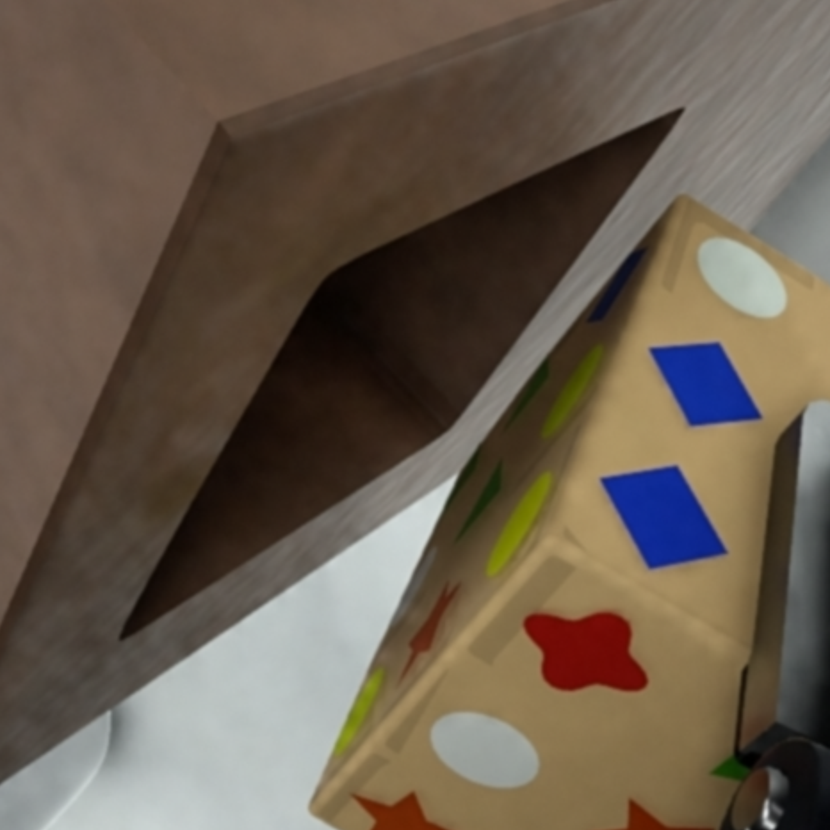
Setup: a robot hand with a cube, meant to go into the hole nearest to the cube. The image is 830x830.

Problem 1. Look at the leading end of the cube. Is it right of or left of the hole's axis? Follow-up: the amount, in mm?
left, 2.4 mm

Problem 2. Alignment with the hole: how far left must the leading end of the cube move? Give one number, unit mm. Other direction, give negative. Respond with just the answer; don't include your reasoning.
-2.4

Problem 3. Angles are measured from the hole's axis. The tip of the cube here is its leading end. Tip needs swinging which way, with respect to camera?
Away from the camera.

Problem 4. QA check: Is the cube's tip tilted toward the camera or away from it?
The tip is tilted 16° toward the camera.
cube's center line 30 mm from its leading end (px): (728, 644)
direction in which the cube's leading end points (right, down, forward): [-0.85, -0.52, -0.11]
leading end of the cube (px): (484, 496)

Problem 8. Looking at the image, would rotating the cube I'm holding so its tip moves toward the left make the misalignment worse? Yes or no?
Yes

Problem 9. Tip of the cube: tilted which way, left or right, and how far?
15° to the left

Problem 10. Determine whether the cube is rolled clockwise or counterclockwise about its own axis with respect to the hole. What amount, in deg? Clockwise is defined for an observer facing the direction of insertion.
counterclockwise, 1°

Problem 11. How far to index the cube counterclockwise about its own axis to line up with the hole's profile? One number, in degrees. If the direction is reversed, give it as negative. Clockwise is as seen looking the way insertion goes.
-1
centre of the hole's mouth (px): (401, 374)
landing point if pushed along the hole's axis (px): (384, 389)
